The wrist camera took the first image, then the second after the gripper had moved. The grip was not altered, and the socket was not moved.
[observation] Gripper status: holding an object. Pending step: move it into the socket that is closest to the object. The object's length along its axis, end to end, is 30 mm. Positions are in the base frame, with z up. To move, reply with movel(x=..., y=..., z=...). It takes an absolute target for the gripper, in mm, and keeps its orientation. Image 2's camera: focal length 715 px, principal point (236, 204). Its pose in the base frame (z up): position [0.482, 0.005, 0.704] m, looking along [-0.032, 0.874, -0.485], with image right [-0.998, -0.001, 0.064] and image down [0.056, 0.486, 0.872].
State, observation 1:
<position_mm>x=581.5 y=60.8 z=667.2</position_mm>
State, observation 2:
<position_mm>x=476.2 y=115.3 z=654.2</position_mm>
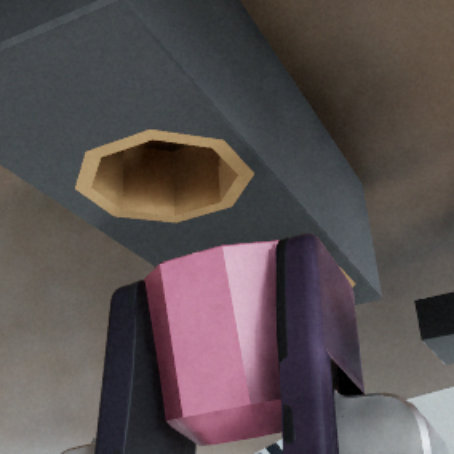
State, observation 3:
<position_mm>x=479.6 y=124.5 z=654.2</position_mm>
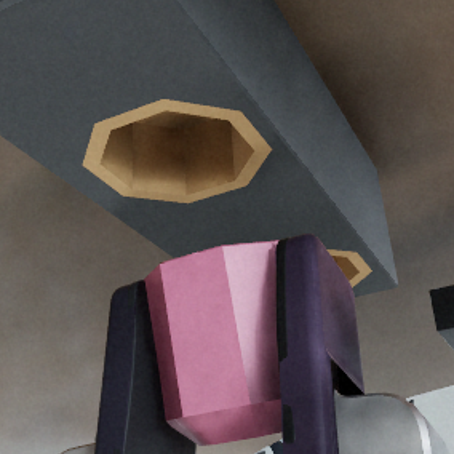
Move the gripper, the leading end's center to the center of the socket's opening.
movel(x=488.1, y=129.4, z=627.7)
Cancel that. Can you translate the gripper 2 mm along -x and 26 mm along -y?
movel(x=477.6, y=98.5, z=654.2)
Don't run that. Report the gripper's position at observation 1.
x=581.5 y=60.8 z=667.2
